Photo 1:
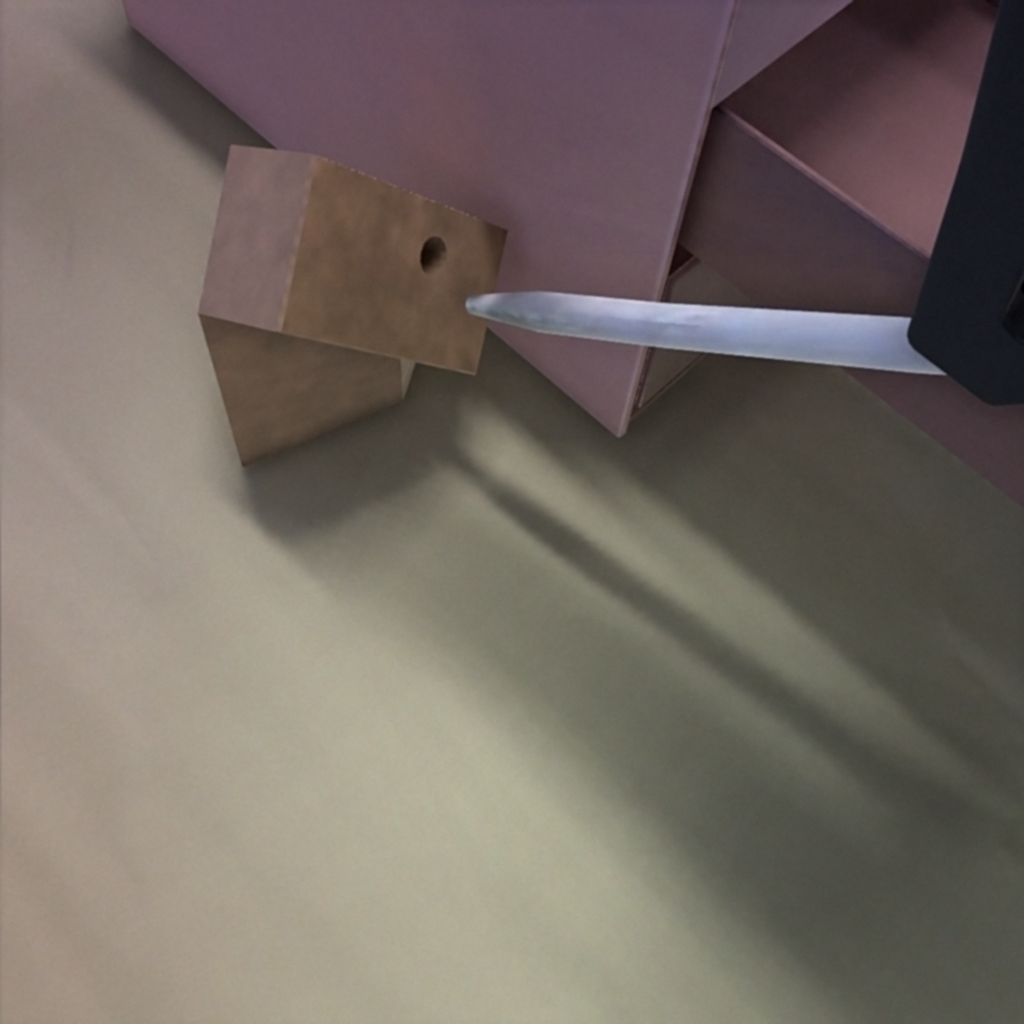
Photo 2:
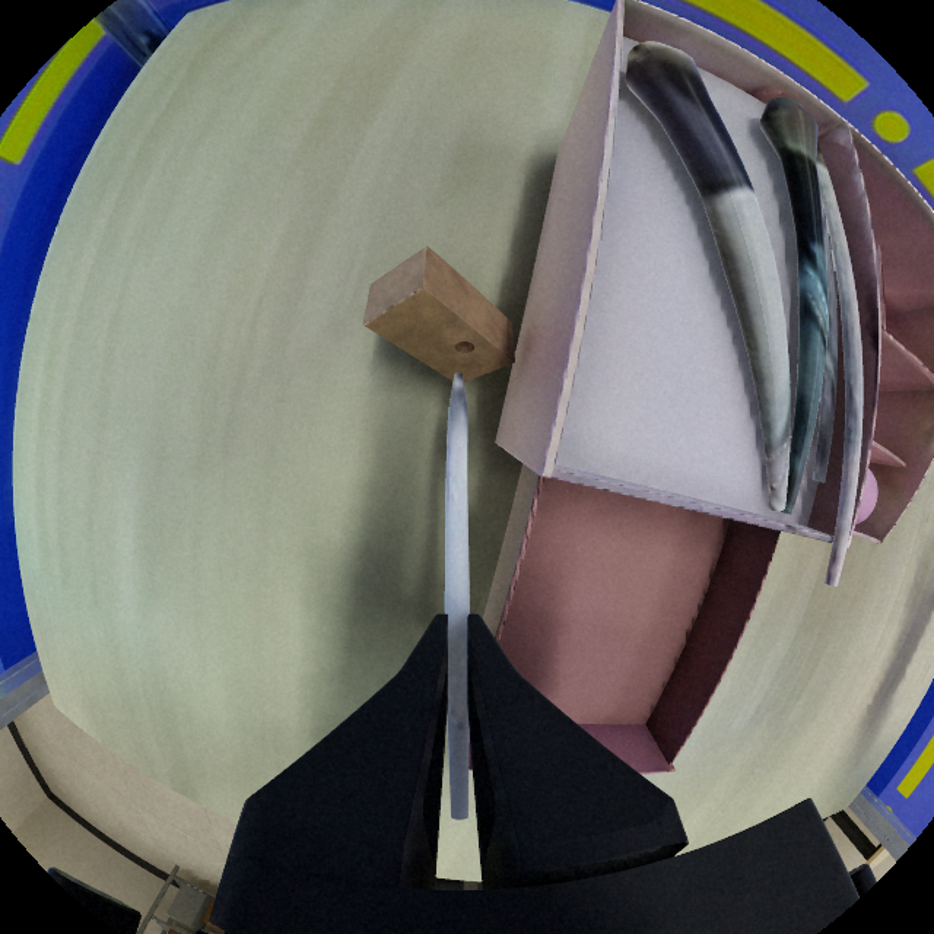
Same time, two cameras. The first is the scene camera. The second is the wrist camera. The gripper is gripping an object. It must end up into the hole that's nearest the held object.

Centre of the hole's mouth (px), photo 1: (433, 256)
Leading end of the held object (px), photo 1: (472, 304)
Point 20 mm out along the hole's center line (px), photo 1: (525, 271)
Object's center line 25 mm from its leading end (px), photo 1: (586, 314)
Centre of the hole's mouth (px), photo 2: (464, 347)
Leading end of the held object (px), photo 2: (458, 375)
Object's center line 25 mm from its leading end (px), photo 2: (458, 436)
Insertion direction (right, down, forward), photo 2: [0.01, -0.94, 0.33]
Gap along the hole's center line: 6.6 mm
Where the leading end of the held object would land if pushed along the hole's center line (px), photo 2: (458, 360)
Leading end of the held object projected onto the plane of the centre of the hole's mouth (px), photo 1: (443, 299)
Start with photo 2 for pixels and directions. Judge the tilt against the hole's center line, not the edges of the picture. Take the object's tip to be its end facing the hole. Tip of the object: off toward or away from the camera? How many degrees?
Away, 6°
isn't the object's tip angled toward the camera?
no
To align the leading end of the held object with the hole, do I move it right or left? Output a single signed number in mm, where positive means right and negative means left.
2.0
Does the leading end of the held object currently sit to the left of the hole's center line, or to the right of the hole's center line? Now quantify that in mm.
2.0 mm left
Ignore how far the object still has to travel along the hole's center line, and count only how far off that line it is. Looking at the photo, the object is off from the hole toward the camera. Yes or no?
No
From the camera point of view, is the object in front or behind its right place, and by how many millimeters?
Behind, 7.9 mm
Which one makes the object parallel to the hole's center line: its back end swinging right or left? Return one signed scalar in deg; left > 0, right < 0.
1
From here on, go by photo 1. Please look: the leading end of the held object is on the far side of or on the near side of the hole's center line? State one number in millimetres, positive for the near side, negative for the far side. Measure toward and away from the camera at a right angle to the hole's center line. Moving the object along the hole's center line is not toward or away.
-4.3
